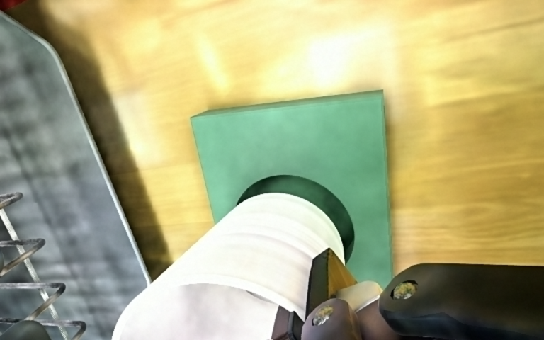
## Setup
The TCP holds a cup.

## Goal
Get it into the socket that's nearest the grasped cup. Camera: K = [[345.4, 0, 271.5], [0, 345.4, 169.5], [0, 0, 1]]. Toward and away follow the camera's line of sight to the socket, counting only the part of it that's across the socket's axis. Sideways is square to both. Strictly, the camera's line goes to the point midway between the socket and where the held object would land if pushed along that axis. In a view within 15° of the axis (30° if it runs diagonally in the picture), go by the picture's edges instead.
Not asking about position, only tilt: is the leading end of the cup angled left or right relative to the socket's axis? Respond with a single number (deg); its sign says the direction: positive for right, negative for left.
-2
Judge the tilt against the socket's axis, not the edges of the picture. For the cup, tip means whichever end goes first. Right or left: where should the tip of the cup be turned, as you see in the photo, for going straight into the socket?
right
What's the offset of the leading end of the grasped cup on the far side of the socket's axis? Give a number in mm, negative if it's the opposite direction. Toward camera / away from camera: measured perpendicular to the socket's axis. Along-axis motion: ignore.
3
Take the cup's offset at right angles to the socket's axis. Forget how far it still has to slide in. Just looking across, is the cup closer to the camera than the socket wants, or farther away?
farther away
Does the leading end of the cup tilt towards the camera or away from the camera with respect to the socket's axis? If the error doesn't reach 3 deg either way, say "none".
away
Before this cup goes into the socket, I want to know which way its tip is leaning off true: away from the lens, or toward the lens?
Away from the lens
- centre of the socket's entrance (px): (290, 232)
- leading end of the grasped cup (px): (279, 251)
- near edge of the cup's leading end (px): (305, 198)
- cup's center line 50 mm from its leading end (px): (254, 315)
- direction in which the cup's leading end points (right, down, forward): [0.21, -0.25, 0.95]
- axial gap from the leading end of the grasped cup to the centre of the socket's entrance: 16 mm
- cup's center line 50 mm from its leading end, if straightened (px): (243, 324)
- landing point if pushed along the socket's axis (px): (287, 235)
